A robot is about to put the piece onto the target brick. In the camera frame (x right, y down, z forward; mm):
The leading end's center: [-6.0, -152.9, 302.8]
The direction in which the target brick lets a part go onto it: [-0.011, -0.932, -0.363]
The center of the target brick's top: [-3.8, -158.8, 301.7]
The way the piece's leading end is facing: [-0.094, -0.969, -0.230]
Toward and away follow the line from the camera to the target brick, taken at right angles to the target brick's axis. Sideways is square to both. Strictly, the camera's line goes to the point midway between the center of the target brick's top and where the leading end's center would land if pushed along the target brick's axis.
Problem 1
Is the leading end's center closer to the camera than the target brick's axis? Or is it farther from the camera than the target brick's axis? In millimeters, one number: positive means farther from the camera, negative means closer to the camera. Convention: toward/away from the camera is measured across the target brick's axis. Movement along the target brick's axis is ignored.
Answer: -1.2
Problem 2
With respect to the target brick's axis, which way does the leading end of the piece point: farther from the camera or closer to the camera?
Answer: farther
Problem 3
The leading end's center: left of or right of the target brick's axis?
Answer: left
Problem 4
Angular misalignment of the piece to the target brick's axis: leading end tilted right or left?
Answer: left
